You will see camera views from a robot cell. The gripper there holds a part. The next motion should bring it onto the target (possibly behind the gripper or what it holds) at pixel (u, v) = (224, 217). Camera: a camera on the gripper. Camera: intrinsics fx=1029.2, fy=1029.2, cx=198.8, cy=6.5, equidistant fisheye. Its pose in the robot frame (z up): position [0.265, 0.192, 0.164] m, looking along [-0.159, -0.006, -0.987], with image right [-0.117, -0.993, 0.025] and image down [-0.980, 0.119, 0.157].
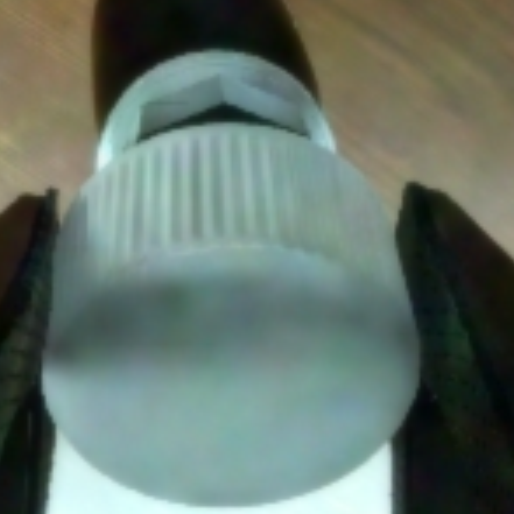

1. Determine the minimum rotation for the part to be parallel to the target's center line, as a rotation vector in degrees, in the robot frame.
[2, 14, 0]

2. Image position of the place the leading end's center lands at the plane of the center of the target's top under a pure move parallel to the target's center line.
(217, 204)

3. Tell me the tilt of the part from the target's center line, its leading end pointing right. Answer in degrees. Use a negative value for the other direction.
2.0

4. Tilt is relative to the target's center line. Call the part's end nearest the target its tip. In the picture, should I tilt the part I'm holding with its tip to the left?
Yes

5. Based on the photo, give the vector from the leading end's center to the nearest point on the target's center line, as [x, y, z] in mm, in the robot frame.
[-1.6, -0.6, 0.0]

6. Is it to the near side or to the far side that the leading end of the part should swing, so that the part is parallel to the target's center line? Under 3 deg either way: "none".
far side

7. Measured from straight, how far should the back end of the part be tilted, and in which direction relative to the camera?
14.4°, toward the camera

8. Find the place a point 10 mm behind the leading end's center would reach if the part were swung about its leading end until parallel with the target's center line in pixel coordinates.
(231, 318)

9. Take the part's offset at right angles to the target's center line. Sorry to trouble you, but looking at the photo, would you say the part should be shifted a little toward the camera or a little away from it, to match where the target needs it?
away

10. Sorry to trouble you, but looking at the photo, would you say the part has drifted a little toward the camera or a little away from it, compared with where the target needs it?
toward

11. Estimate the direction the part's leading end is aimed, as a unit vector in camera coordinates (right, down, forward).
[-0.02, -0.40, 0.92]

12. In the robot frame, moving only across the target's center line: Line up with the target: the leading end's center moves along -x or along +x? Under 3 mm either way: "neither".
neither

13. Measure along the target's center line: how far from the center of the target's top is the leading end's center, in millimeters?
17.2 mm

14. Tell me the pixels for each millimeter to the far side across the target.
8.8

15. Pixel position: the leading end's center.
(225, 269)
